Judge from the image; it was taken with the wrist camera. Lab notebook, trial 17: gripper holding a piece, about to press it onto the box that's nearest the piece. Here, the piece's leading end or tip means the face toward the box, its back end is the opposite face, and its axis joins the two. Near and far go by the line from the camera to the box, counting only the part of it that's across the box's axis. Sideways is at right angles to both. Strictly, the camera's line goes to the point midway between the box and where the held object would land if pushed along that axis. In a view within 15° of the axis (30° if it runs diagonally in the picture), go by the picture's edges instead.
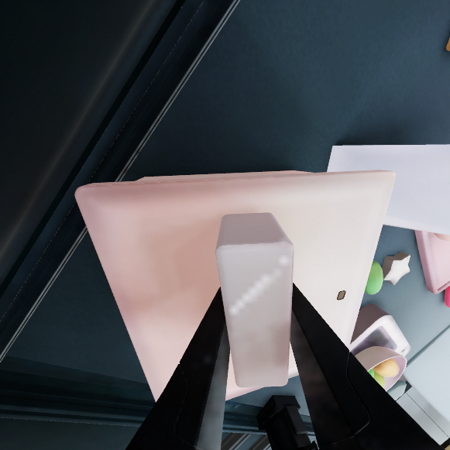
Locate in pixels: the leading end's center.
[251, 279]
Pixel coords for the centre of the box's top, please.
[269, 311]
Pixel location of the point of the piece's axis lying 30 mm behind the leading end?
[256, 327]
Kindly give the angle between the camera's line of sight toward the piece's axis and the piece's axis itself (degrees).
36°
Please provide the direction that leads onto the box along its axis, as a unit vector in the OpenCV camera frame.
[-0.30, -0.40, 0.87]
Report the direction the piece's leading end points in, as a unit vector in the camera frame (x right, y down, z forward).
[-0.04, -0.44, 0.90]
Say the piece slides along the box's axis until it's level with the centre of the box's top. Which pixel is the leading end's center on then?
[249, 276]
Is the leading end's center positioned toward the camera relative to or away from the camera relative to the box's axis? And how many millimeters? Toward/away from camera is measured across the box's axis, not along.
Toward, 31 mm
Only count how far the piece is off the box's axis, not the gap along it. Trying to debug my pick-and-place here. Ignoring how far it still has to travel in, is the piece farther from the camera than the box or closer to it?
Closer
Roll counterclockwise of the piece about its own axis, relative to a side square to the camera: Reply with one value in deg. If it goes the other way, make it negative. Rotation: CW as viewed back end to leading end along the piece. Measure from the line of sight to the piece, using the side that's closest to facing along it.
-2
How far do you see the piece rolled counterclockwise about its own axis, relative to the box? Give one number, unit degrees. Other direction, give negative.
2
